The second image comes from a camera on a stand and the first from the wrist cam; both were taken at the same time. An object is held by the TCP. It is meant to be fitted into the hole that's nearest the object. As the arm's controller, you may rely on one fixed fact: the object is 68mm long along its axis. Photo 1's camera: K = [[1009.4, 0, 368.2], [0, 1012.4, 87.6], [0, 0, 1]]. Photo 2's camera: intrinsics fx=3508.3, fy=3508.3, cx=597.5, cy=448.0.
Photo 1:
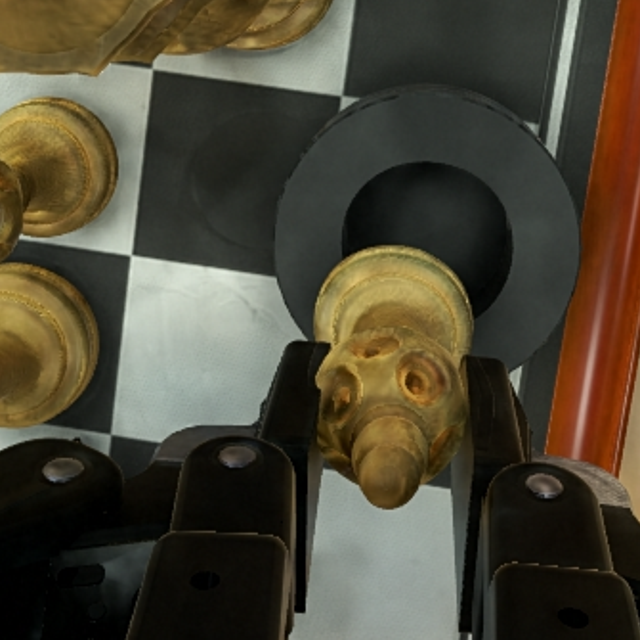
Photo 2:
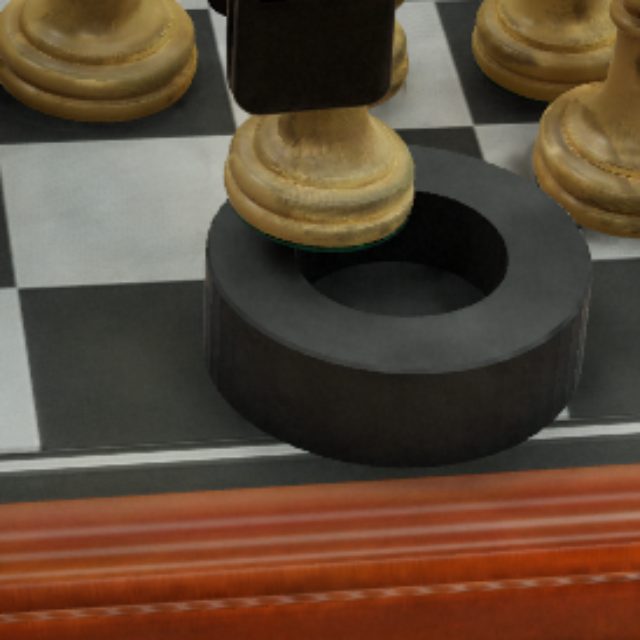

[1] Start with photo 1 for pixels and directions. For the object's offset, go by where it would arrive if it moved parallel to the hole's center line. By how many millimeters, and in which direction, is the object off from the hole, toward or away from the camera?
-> 11.8 mm away from the camera
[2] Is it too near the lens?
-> No
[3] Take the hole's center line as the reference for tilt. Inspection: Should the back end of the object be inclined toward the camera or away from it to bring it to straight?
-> The back end should be inclined 3° away from the camera.
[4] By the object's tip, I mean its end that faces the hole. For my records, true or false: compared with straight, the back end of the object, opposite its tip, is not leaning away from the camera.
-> True
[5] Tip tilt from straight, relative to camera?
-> 3° away from the camera.
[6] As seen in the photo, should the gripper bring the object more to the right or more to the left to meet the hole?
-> It should bring it more to the right.
